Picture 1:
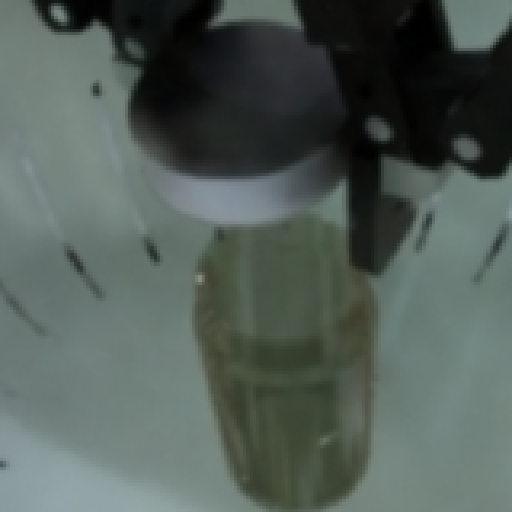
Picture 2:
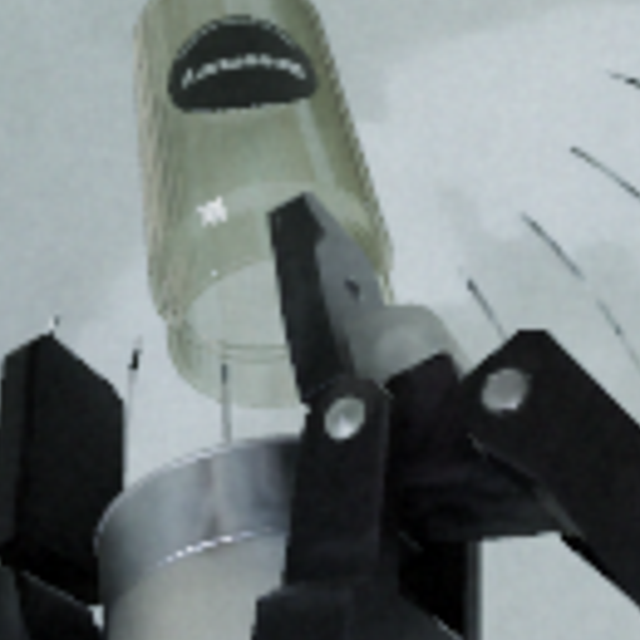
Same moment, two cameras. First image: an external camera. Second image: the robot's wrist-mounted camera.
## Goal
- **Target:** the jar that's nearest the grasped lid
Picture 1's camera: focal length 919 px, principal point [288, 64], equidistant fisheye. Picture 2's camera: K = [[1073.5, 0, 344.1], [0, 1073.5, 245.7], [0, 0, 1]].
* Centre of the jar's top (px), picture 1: [281, 273]
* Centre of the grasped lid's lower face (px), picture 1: [248, 140]
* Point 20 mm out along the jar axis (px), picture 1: [276, 214]
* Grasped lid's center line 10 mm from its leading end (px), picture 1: [242, 105]
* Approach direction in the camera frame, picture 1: [0.05, 0.77, 0.63]
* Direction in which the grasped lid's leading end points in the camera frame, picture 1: [0.10, 0.74, 0.67]
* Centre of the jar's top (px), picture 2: [285, 335]
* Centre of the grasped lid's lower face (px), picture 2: [256, 521]
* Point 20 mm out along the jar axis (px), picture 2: [303, 432]
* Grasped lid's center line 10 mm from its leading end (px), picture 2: [267, 587]
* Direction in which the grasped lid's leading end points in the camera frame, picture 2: [-0.20, -0.72, 0.66]
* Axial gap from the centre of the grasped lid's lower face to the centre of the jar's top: 33.9 mm
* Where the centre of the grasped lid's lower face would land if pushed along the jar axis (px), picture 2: [231, 344]
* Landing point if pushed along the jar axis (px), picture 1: [260, 247]
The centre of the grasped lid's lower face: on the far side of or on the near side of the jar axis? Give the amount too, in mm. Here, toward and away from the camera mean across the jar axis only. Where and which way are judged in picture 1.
Far side, 8.1 mm
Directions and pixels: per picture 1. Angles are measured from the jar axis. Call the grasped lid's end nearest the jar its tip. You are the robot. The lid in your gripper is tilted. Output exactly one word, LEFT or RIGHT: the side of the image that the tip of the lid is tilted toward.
RIGHT
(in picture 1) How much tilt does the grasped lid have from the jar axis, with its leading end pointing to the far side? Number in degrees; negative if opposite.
3
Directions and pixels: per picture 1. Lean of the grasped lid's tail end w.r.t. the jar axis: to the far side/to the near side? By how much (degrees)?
Near side, 3°
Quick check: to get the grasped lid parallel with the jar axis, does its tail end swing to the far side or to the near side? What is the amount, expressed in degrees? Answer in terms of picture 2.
Near side, 4°
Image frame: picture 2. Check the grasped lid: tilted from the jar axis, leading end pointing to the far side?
No
